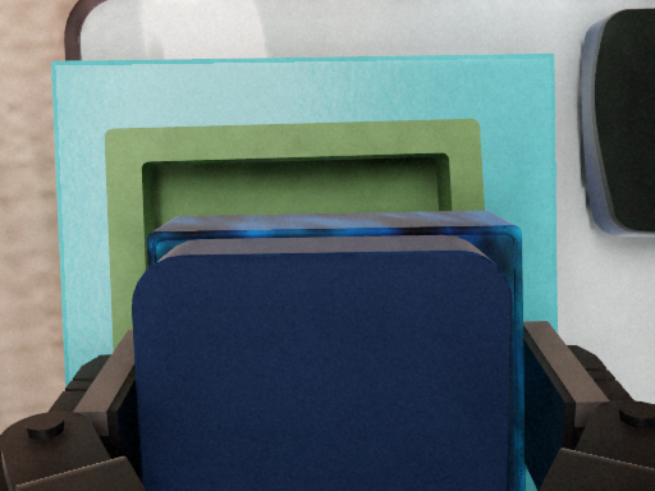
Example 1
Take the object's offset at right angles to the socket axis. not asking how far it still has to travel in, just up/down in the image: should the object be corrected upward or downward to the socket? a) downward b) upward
b
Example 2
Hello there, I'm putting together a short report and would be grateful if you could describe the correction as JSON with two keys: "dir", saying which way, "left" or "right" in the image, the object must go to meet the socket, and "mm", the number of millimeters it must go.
{"dir": "left", "mm": 6.4}
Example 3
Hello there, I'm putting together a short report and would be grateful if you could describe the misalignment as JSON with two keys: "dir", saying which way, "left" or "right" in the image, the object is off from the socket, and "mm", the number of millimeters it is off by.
{"dir": "right", "mm": 6.4}
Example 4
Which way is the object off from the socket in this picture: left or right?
right
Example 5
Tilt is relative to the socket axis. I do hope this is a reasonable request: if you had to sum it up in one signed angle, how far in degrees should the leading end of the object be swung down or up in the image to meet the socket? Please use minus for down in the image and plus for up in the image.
-6.2°
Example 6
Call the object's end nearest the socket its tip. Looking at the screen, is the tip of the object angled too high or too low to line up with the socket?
Too high
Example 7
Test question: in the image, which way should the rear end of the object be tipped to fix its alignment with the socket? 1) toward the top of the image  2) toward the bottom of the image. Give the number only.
1
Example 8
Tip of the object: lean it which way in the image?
Left
